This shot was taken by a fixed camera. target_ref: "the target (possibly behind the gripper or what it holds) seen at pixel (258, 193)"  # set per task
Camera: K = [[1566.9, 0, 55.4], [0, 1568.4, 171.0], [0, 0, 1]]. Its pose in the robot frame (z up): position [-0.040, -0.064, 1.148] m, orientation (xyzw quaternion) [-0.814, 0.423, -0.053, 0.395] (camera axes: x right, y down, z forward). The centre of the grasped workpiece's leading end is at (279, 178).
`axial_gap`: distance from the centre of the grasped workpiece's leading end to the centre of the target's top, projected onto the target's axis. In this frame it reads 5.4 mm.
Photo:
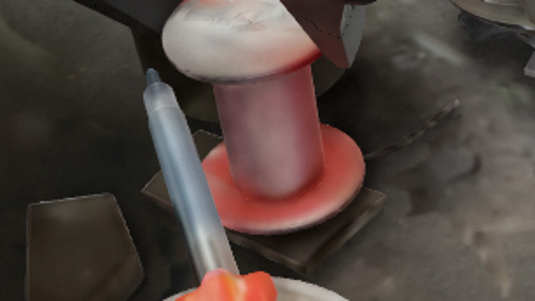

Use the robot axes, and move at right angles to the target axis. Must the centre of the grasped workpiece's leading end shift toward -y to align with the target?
No

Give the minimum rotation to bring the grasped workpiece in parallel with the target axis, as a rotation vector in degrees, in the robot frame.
[2, -4, 0]

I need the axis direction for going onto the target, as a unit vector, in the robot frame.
[0.00, 0.00, -1.00]

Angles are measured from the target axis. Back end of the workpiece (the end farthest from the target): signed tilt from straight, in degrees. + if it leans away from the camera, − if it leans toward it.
4°

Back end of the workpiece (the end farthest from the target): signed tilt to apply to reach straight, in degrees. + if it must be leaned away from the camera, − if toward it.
-4°

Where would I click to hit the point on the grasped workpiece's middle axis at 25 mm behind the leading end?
(268, 121)

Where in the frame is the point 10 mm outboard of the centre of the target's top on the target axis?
(253, 173)

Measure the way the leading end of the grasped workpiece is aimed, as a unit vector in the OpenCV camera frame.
[0.24, 0.74, 0.63]

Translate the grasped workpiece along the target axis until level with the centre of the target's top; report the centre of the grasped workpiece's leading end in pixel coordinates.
(282, 189)

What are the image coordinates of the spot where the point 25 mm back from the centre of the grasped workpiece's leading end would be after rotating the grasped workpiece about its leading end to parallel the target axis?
(267, 125)
